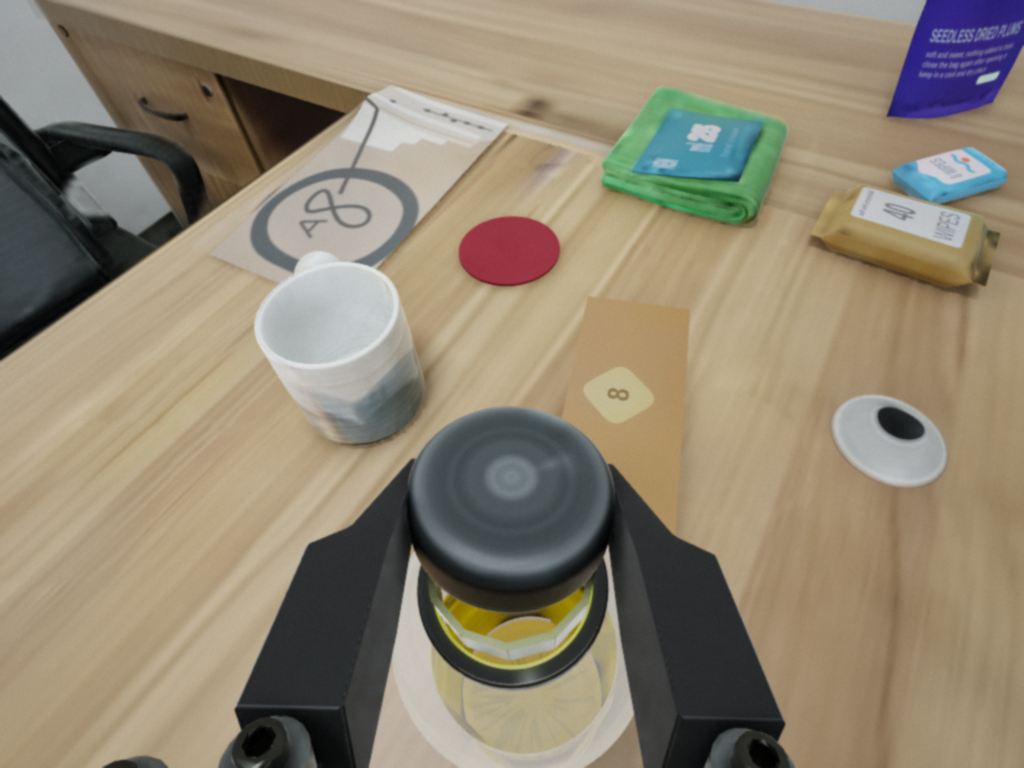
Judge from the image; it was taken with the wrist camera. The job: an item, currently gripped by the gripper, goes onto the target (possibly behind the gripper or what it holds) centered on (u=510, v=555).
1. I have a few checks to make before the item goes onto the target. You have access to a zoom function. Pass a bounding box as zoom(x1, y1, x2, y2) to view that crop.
zoom(270, 298, 740, 768)
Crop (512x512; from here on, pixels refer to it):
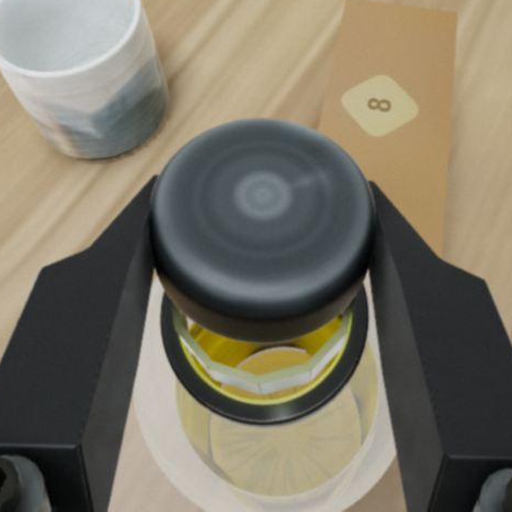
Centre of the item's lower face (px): x=261, y=235
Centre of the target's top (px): x=262, y=280
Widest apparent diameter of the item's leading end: 218 px
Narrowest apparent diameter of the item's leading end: 194 px
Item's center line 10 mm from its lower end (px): x=262, y=205
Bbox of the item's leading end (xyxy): [152, 150, 370, 344]
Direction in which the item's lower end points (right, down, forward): [-0.02, 0.69, 0.72]
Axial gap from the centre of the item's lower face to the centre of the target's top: 3.2 mm
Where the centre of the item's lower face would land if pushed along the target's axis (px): x=262, y=241

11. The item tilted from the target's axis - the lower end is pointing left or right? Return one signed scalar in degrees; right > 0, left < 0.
-5

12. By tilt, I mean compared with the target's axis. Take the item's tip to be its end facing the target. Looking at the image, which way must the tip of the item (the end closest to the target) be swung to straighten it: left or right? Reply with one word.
right

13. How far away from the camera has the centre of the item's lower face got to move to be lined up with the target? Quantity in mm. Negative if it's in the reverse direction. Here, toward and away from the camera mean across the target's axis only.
-7.5

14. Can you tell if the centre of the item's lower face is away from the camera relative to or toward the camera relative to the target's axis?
Away

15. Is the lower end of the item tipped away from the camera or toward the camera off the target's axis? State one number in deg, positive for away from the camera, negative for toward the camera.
-7

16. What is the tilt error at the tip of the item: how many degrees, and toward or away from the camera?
7° toward the camera

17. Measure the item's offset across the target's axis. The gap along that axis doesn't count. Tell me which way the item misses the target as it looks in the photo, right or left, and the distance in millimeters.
Right, 1.0 millimeters

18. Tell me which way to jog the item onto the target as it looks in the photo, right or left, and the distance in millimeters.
Left, 1.0 millimeters
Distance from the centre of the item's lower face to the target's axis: 7.6 mm
